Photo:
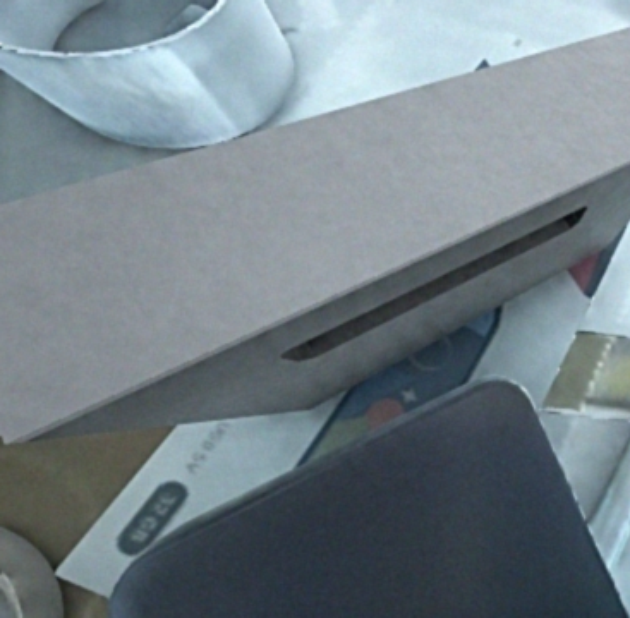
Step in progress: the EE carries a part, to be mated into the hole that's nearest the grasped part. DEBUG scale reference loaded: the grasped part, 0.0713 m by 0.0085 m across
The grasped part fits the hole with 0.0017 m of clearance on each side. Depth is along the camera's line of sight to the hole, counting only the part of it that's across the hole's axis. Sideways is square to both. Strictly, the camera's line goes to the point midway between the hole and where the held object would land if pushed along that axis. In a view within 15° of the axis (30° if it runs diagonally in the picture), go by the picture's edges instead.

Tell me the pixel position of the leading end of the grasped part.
[345, 444]

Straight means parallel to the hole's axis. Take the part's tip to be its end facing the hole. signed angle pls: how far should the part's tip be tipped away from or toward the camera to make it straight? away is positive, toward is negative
+9°

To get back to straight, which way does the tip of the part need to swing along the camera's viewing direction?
Away from the camera

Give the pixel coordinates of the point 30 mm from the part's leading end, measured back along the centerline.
[411, 585]

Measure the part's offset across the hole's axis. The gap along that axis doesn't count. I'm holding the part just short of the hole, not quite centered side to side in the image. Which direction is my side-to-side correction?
Rightward.

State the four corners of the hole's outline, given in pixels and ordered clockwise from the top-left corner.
[273, 357], [590, 203], [576, 226], [305, 362]

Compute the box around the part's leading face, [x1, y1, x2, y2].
[124, 369, 495, 556]

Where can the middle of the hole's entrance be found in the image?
[458, 277]

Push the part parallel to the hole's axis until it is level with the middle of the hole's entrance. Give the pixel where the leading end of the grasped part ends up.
[296, 352]

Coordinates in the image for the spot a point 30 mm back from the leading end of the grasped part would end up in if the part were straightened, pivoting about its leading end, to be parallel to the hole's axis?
[422, 590]

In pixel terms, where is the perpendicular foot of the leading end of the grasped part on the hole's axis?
[503, 350]
